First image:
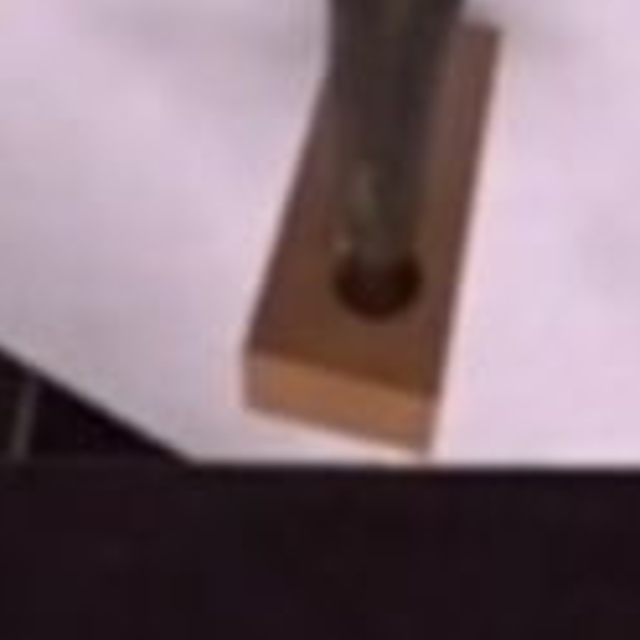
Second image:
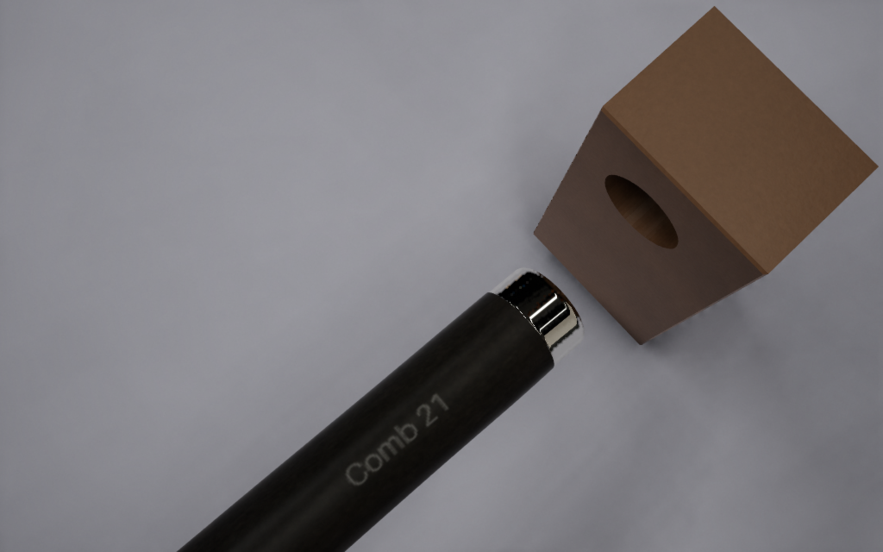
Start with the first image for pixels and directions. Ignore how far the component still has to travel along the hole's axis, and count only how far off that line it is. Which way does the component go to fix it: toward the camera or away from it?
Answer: Away from the camera, 2.8 mm.

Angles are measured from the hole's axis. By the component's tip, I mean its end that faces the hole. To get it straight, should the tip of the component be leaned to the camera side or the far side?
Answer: Lean it 7° to the camera side.

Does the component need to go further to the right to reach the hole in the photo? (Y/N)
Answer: Y

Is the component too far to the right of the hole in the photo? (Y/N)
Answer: N

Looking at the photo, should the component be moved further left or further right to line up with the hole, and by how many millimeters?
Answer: Further right, 1.7 mm
